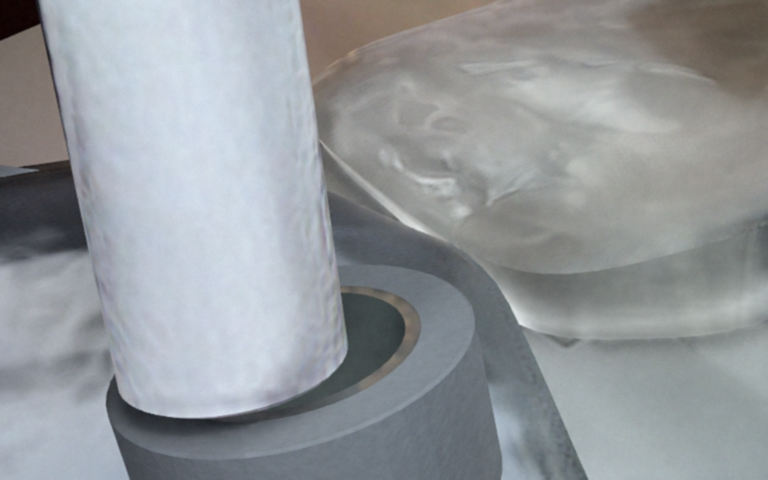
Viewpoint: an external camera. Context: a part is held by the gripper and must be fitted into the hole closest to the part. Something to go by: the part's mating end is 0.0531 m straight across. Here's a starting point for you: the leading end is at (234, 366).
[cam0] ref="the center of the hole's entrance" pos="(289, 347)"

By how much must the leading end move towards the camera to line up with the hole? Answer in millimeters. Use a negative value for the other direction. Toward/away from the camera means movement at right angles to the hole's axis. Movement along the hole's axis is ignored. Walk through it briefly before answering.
Leading end at (234, 366), hole at (289, 347)
Gap along the axis ≈ 3.1 mm
Pushed straight in, it lands at (237, 377)
Its miss has a component of 14.8 px closer to the camera
Scale that way ≈ 1.95 px/mm
Offset = 14.8 / 1.95 = 7.6 mm
Answer: -7.6
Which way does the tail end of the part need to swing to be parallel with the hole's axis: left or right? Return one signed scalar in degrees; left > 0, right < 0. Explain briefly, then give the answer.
Leading end at (234, 366)
50 mm back along its center line: (197, 156)
If it were straight, that would be at (175, 163)
The difference has a component of 22.5 px right
At about 4.73 px/mm, that's 22.5 / 4.73 = 4.8 mm
Its tail end leans asin(4.8 / 50) = 6° that way, so its leading end points left
Answer: +6
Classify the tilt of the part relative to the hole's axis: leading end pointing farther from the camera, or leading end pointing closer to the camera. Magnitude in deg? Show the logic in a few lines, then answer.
Leading end at (234, 366)
50 mm back along its center line: (197, 156)
If it were straight, that would be at (175, 163)
The difference has a component of 3.3 px farther from the camera
At about 1.35 px/mm, that's 3.3 / 1.35 = 2.4 mm
Its tail end leans asin(2.4 / 50) = 3° that way, so its leading end points closer to the camera
Answer: Closer, 3°
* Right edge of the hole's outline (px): (402, 314)
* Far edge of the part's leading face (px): (224, 323)
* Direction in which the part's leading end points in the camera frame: [0.12, 0.94, 0.33]
